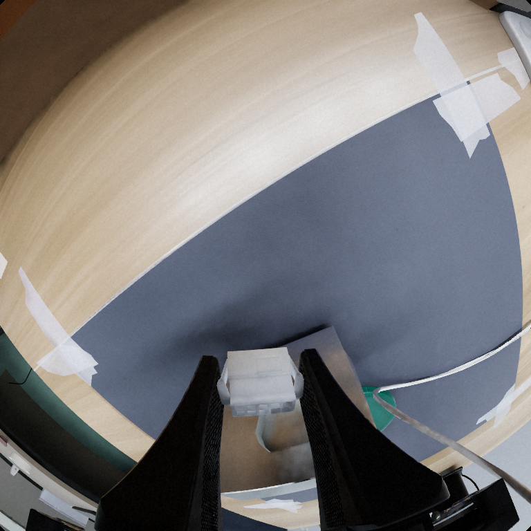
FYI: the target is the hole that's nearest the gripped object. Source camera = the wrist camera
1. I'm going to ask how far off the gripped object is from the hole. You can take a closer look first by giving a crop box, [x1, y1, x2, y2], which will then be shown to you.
[220, 310, 390, 480]
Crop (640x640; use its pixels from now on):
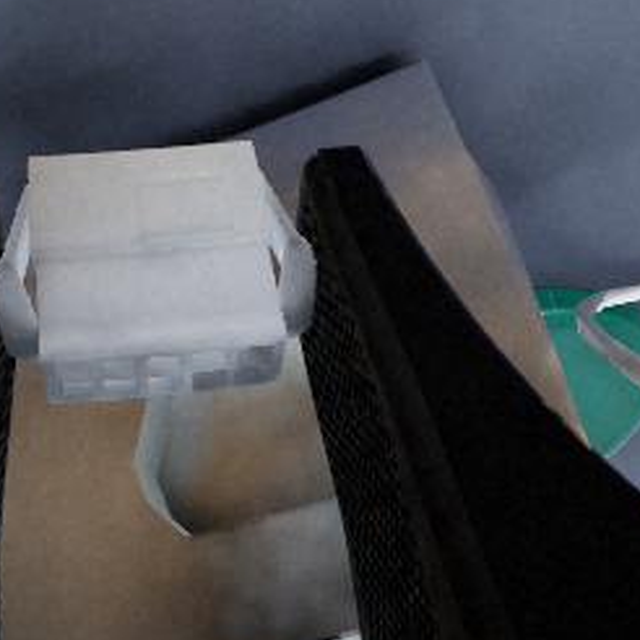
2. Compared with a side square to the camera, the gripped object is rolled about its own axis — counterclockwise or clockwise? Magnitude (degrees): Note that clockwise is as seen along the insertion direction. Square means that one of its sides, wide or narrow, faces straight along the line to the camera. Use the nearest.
4° counterclockwise
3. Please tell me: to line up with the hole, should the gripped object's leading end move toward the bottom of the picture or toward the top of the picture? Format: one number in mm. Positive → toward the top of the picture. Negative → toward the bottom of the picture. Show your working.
Leading end at (153, 301), hole at (263, 414)
Gap along the axis ≈ 34.4 mm
Pushed straight in, it lands at (263, 415)
Its miss has a component of 0.9 px toward the bottom of the picture
Scale that way ≈ 6.61 px/mm
Offset = 0.9 / 6.61 = 0.1 mm
Answer: 0.1
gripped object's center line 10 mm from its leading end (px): (151, 250)
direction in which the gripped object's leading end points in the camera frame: [0.00, 0.85, 0.52]
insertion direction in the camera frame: [0.40, 0.78, 0.48]
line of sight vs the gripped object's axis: 31°
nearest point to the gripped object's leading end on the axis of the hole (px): (153, 300)
